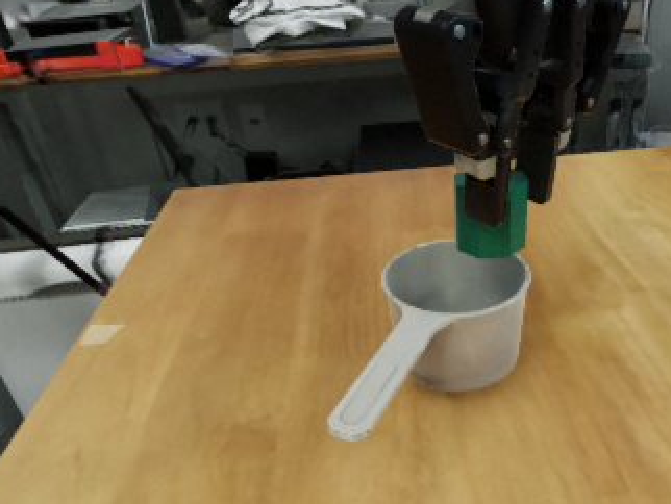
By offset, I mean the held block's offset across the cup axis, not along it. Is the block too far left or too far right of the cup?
right

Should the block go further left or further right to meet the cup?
left

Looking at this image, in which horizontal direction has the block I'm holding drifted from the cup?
To the right.
